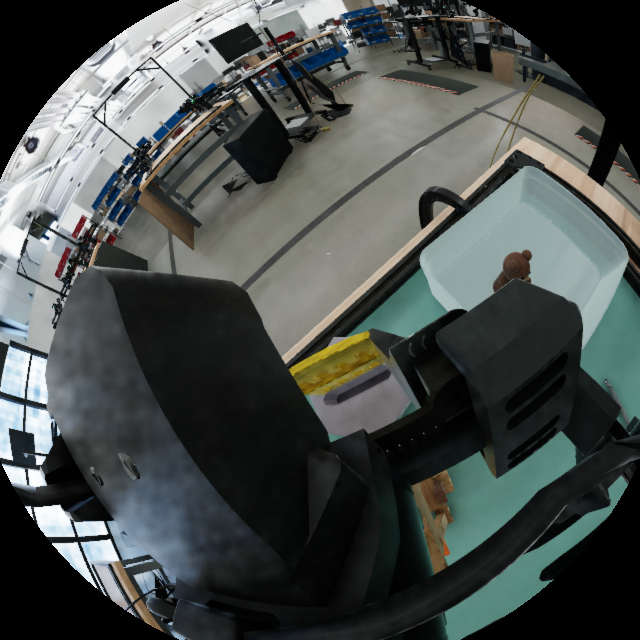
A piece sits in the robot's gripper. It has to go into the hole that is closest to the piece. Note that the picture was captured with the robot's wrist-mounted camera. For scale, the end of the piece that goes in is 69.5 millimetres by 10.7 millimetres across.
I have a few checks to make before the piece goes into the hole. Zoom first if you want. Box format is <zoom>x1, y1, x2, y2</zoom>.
<zoom>260, 320, 430, 490</zoom>
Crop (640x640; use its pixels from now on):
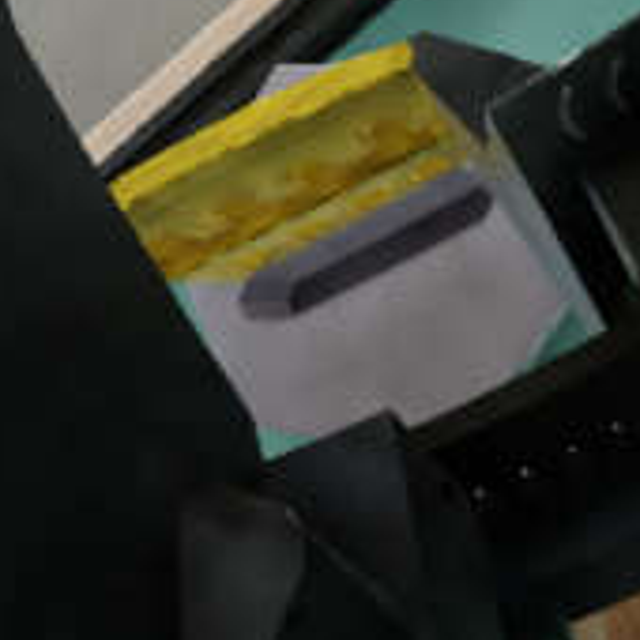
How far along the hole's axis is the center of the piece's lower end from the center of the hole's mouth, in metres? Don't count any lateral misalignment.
Unclear at this size: about 0.0070 to 0.0320 m. A closer look would settle it.
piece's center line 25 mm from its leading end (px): (323, 202)
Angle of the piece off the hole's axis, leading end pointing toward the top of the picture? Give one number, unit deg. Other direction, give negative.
0
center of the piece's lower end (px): (353, 213)
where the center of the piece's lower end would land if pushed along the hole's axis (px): (370, 218)
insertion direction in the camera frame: [0.41, 0.31, 0.86]
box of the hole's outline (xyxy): [239, 166, 494, 327]
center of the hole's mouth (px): (363, 250)
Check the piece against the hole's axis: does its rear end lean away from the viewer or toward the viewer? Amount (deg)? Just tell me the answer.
toward, 1°
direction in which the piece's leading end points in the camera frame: [0.39, 0.31, 0.87]
